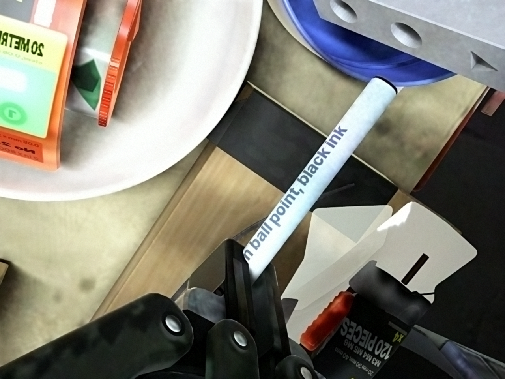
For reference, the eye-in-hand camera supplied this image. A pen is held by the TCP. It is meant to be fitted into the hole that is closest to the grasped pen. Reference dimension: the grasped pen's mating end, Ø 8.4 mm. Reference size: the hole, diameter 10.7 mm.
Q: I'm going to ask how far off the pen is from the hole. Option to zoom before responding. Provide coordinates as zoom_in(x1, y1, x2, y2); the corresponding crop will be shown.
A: zoom_in(270, 0, 470, 200)
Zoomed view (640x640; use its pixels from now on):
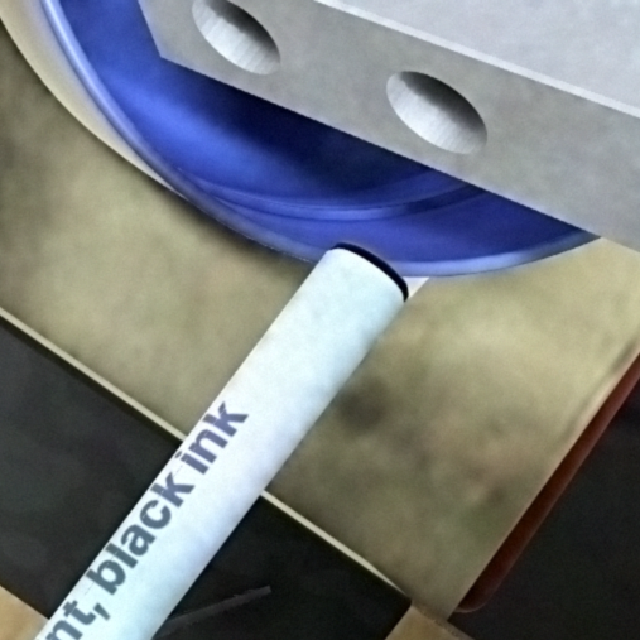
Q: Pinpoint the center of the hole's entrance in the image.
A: (436, 113)
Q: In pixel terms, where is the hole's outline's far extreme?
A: (419, 135)
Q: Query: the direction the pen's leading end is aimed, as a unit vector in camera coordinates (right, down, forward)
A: [0.60, -0.80, -0.05]
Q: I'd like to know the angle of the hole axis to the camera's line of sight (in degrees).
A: 63 deg
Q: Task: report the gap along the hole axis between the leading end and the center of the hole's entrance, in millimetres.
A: 15.3 mm
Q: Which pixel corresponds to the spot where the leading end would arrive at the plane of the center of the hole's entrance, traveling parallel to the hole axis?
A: (472, 136)
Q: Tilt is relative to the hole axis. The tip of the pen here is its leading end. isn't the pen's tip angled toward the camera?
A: yes
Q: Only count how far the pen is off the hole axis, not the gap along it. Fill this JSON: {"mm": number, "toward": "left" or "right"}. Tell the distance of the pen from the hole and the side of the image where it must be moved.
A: {"mm": 3.9, "toward": "left"}
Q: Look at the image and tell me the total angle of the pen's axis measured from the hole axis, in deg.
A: 7 deg
